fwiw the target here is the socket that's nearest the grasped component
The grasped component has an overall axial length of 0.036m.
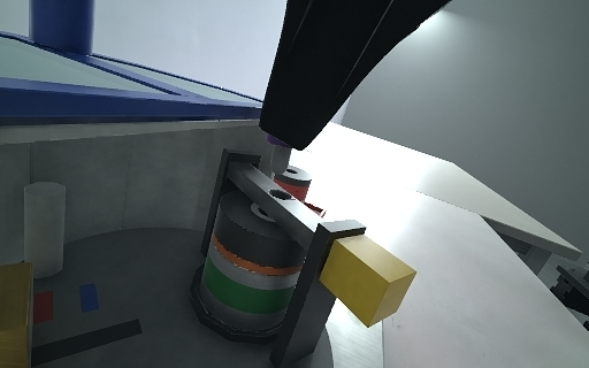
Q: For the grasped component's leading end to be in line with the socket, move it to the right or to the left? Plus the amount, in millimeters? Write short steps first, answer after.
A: Bottom at (277, 172), socket at (280, 194)
Gap along the axis ≈ 10.3 mm
Pushed straight in, it lands at (271, 191)
Its miss has a component of 8.8 px to the left
Scale that way ≈ 2.05 px/mm
Offset = 8.8 / 2.05 = 4.3 mm
Final answer: 4.3 mm right
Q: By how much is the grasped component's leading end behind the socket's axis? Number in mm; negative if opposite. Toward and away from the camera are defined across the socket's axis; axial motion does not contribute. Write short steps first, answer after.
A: Bottom at (277, 172), socket at (280, 194)
Gap along the axis ≈ 10.3 mm
Pushed straight in, it lands at (271, 191)
Its miss has a component of 0.1 px away from the viewer
Scale that way ≈ 0.72 px/mm
Offset = 0.1 / 0.72 = 0.1 mm
Final answer: 0.1
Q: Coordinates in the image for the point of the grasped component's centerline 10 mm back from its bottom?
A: (281, 152)
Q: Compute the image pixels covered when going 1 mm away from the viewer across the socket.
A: 0.7
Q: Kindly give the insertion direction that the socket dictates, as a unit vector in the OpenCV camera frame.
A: [-0.29, 0.91, 0.30]
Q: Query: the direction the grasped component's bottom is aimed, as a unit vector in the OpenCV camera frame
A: [-0.22, 0.93, 0.30]
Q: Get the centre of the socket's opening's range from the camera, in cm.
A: 13.7 cm
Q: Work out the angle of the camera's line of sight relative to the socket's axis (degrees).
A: 69
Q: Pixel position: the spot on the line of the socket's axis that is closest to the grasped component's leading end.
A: (286, 175)
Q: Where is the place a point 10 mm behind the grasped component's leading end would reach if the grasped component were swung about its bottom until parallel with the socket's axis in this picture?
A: (283, 152)
